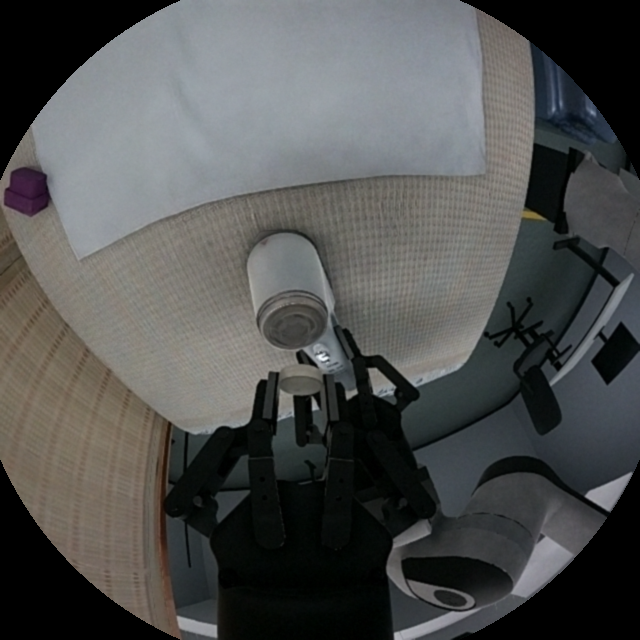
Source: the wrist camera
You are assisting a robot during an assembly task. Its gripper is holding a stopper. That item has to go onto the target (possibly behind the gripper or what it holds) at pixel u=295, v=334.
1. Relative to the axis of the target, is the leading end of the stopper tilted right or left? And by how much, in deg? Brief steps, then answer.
Leading end at (300, 375)
10 mm back along its center line: (300, 388)
If it were straight, that would be at (303, 388)
The difference has a component of 2.5 px left
At about 1.51 px/mm, that's 2.5 / 1.51 = 1.7 mm
Its back end leans asin(1.7 / 10) = 10° that way, so its leading end points right
Answer: right, 10 degrees
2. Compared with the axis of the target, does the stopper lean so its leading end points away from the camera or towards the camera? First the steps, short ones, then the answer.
If it were straight, the stopper would be seen about 56° from end-on
It's seen about 61° from end-on
Its back end leans 61 - 56 = 5° away from the camera, so its leading end points towards the camera
Answer: towards
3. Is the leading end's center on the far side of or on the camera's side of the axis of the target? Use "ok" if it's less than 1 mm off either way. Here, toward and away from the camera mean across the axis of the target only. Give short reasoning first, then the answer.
Leading end at (300, 375), target at (295, 334)
Gap along the axis ≈ 28.5 mm
Pushed straight on, it lands at (295, 345)
Its miss has a component of 10.3 px away from the camera
Scale that way ≈ 0.91 px/mm
Offset = 10.3 / 0.91 = 11.3 mm
Answer: far side
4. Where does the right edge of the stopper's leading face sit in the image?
(322, 375)
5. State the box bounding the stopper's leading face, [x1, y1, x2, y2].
[278, 364, 322, 385]
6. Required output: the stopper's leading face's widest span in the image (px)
44 px
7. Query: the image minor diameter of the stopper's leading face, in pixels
21 px
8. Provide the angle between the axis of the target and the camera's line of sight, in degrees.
46 degrees
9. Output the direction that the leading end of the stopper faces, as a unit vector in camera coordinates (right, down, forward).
[-0.03, -0.74, 0.67]
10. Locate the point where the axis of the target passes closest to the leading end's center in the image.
(300, 365)
